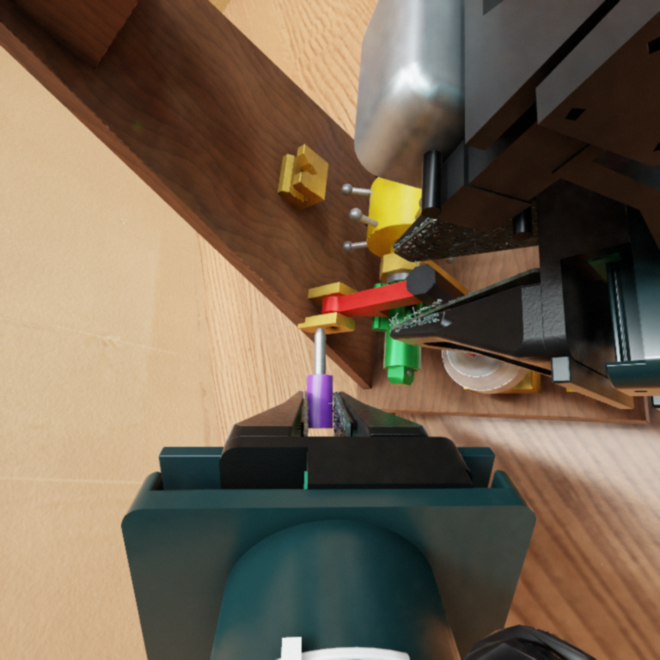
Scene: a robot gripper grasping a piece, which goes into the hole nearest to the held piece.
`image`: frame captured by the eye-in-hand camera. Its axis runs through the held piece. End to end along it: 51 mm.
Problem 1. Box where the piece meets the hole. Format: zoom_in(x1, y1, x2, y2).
zoom_in(270, 300, 370, 400)
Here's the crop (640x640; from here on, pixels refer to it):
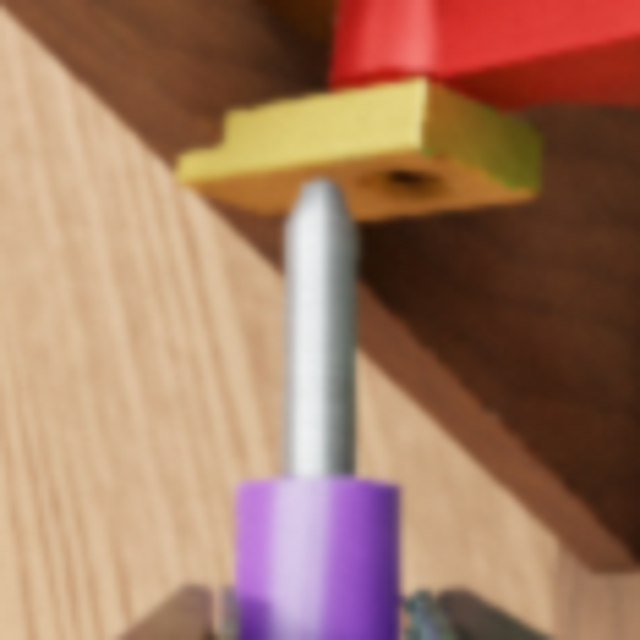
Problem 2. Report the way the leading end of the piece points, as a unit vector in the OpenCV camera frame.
[0.00, -0.97, 0.24]
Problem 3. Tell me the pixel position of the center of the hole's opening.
(407, 184)
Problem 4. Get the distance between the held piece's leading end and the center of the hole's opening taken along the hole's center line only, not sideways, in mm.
1.4
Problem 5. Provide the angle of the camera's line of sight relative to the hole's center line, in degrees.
75
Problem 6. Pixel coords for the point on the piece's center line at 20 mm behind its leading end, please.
(319, 424)
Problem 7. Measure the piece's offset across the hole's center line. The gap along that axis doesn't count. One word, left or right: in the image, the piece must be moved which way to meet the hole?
right
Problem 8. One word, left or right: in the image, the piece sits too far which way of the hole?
left
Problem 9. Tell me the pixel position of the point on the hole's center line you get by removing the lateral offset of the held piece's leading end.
(405, 200)
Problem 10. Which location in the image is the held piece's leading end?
(321, 182)
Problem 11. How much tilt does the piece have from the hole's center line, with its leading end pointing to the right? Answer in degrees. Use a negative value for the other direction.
-5
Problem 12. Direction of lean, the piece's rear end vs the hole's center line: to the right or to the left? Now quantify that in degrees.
5° right
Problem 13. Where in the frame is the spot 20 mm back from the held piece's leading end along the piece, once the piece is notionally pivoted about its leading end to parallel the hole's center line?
(297, 423)
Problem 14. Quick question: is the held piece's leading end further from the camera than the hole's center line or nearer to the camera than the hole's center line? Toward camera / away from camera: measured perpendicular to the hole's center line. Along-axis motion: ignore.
Nearer
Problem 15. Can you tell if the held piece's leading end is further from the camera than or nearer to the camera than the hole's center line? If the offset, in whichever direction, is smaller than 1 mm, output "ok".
Nearer
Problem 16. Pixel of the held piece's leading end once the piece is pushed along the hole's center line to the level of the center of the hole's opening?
(323, 165)
